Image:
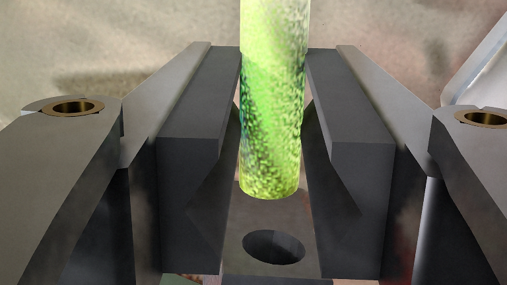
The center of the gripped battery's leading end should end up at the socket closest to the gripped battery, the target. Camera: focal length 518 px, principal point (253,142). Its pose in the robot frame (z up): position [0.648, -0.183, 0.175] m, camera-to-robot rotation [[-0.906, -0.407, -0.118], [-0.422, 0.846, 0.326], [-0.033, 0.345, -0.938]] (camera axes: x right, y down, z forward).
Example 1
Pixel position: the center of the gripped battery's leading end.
(268,185)
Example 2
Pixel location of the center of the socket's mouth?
(273,246)
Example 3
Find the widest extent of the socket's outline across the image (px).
65 px
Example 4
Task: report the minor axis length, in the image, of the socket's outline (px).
34 px
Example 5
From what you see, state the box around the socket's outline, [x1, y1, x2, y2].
[241, 229, 305, 265]
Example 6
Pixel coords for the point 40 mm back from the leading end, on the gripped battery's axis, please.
(274,23)
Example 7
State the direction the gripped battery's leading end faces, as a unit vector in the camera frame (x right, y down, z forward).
[-0.02, 0.91, 0.42]
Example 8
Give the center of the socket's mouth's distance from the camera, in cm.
13.9 cm
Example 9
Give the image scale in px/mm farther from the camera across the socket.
2.0
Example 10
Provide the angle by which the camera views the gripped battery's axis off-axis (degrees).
60.7°
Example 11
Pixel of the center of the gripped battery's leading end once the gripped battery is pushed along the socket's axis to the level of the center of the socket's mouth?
(257,249)
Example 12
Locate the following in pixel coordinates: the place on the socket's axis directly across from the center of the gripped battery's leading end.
(285,184)
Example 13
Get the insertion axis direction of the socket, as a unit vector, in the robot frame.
[-0.29, 0.96, 0.00]
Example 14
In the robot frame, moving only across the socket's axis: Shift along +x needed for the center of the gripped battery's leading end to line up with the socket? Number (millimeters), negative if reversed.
-4.0
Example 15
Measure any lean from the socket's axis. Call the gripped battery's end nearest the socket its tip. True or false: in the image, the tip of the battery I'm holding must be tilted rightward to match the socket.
False
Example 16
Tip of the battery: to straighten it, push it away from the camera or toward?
Toward
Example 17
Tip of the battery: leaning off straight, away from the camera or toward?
Away
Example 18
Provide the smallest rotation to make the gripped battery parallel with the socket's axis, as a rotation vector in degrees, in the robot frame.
[4, 1, -7]
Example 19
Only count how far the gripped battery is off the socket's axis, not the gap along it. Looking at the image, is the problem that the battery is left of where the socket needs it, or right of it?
It's left of it.
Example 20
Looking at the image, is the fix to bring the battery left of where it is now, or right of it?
The fix is to bring it right.
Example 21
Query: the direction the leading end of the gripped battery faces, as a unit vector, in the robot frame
[-0.40, 0.91, -0.08]
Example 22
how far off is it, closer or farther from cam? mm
closer, 2.7 mm
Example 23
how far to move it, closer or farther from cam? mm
farther, 2.7 mm
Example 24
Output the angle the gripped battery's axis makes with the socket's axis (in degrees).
8.2°
